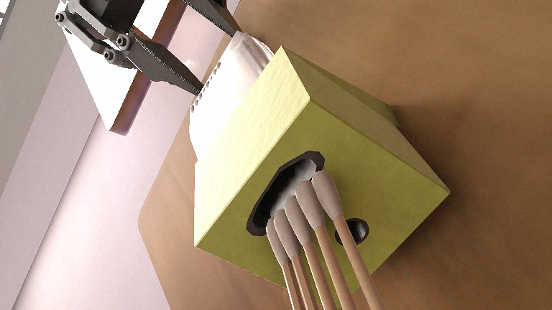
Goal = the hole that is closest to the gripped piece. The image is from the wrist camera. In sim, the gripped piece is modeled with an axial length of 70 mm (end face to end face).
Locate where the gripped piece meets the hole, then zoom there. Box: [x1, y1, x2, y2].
[180, 80, 410, 310]
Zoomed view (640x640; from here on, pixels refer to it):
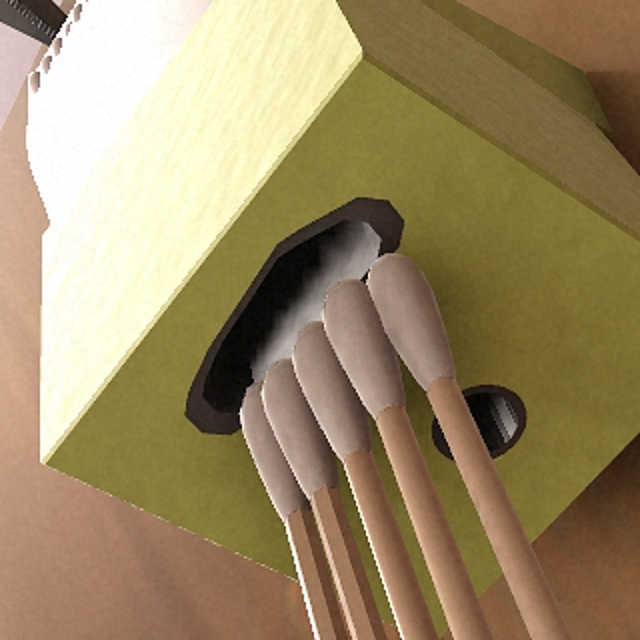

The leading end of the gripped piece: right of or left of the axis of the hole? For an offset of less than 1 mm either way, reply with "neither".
Right

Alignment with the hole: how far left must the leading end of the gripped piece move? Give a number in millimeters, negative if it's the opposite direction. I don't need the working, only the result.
2.4

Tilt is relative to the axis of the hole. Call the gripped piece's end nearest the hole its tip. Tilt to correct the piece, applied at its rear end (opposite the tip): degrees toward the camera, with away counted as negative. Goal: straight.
12°

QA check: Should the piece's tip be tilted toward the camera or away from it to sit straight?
The tip should be tilted 12° away from the camera.

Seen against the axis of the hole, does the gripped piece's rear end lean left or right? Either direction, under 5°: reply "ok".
ok
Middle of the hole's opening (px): [281, 315]
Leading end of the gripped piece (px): [314, 322]
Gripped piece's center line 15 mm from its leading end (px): [364, 467]
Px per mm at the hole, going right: 12.3
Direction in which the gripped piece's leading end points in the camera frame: [-0.21, -0.62, 0.75]
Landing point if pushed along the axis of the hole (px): [308, 304]
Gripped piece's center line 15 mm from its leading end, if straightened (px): [350, 439]
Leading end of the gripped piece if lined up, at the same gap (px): [286, 334]
